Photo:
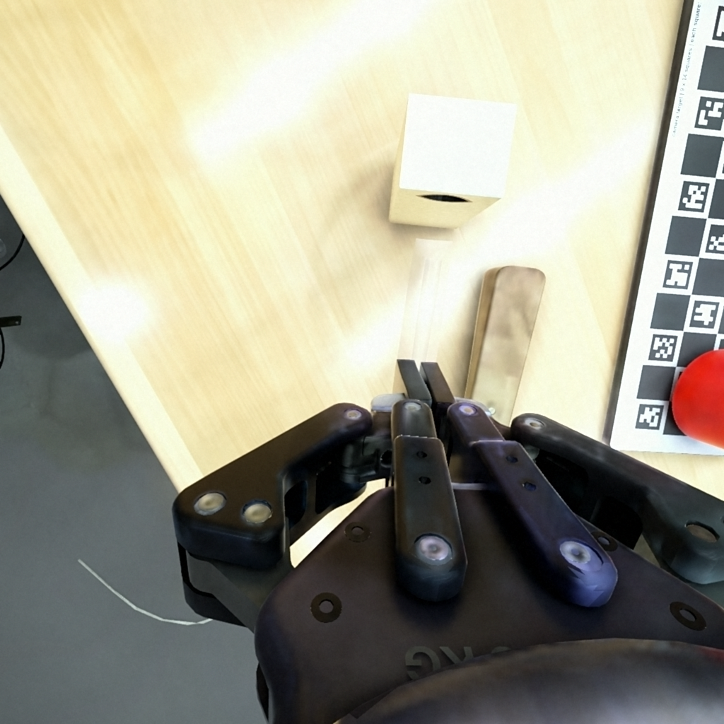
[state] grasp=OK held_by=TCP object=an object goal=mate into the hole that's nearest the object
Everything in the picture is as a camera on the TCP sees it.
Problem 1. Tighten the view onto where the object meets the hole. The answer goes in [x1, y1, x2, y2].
[320, 120, 580, 380]
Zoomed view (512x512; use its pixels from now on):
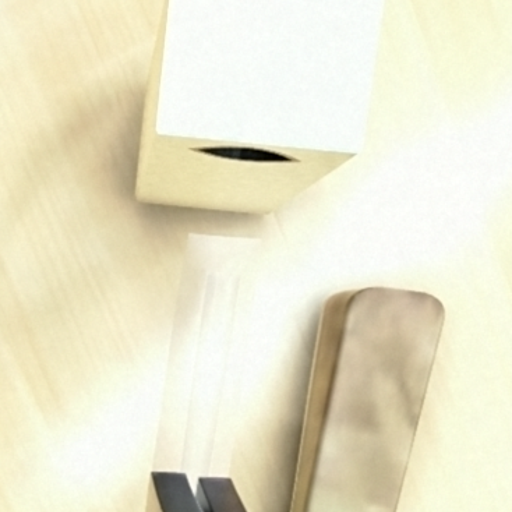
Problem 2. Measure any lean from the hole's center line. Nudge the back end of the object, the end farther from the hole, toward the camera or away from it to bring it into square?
Toward the camera
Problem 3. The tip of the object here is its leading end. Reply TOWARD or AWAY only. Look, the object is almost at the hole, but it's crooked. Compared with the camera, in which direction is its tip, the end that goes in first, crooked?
TOWARD
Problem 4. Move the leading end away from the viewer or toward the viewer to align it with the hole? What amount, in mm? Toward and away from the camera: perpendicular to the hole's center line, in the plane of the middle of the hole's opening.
Away, 5.5 mm
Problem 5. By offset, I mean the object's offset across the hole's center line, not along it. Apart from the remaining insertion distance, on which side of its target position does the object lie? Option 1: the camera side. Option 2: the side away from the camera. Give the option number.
1
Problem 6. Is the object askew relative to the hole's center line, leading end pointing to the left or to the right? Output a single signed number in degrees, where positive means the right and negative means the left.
1
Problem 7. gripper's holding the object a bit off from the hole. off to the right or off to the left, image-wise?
to the left
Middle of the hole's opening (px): [245, 154]
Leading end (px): [225, 235]
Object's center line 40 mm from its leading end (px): [196, 438]
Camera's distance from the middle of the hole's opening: 16.8 cm
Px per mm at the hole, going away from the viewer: 1.2
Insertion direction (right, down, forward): [0.10, -0.98, -0.17]
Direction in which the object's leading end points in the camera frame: [0.08, -0.91, -0.41]
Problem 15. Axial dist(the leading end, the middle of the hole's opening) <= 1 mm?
No
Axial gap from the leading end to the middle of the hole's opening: 15.5 mm
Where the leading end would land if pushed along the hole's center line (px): [236, 146]
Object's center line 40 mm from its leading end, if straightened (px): [199, 451]
